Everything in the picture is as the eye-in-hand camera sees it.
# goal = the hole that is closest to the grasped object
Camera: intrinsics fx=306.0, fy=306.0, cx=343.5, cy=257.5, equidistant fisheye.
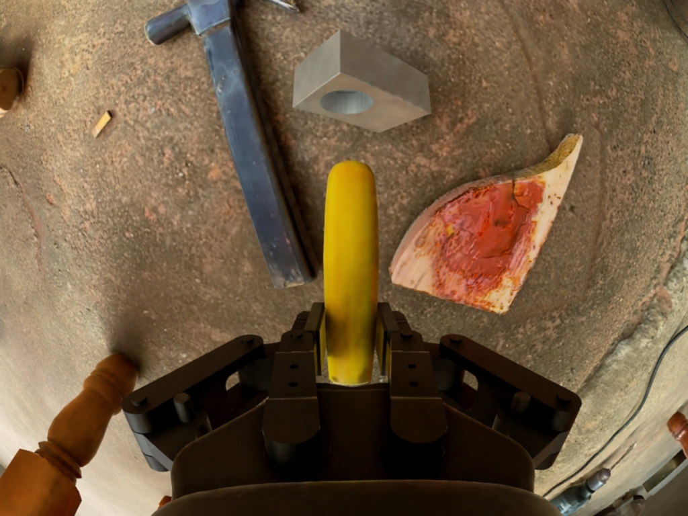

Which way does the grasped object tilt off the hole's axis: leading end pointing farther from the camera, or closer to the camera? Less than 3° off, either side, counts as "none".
Farther

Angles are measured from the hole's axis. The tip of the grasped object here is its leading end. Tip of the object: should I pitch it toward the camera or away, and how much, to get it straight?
Toward, 9°

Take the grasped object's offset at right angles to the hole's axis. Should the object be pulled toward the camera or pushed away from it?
pulled

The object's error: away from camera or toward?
Away from the camera.

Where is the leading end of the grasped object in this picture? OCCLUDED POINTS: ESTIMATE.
(351, 165)

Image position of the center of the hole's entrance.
(346, 102)

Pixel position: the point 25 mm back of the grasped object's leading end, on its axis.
(351, 209)

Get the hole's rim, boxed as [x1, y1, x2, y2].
[319, 89, 373, 113]

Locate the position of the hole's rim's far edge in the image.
(346, 113)

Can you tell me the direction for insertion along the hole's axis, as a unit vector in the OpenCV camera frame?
[0.00, -1.00, -0.02]

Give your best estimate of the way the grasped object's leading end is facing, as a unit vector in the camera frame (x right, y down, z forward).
[0.01, -0.99, 0.14]

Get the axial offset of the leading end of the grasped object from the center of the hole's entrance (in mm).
32.6

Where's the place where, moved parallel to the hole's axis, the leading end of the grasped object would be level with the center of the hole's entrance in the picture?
(351, 111)
